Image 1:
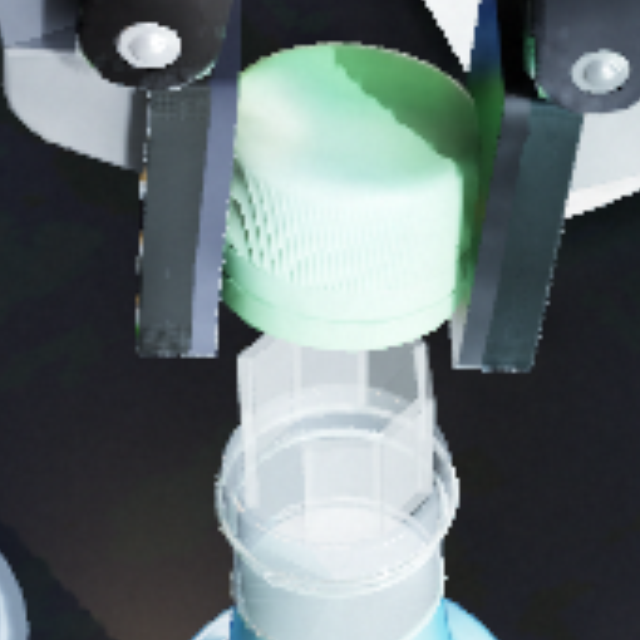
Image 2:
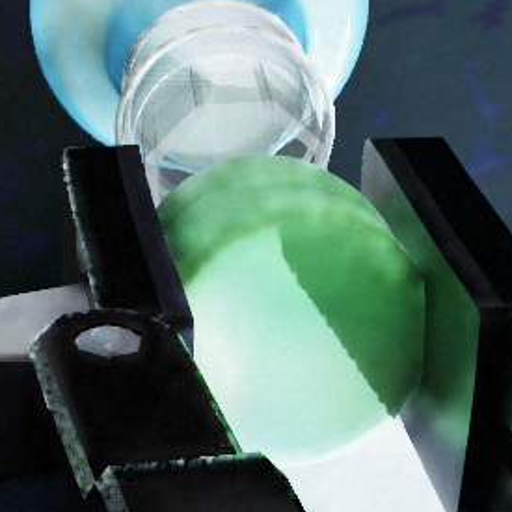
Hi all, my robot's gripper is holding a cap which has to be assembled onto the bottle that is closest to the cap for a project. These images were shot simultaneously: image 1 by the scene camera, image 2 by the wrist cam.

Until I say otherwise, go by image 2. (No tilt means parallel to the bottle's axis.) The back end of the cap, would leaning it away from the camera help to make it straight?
Yes
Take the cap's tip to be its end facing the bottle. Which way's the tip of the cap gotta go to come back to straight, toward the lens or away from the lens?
Toward
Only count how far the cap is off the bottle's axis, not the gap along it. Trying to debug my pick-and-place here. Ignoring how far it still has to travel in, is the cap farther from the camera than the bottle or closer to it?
Farther
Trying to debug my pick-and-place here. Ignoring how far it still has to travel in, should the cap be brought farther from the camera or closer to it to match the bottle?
Closer
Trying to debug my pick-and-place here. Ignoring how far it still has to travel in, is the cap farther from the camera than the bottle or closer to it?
Farther
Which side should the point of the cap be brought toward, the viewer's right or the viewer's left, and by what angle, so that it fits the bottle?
The viewer's right, 7°
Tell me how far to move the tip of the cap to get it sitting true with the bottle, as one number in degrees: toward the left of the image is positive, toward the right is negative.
-7°
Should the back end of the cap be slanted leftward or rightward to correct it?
It should be slanted leftward.
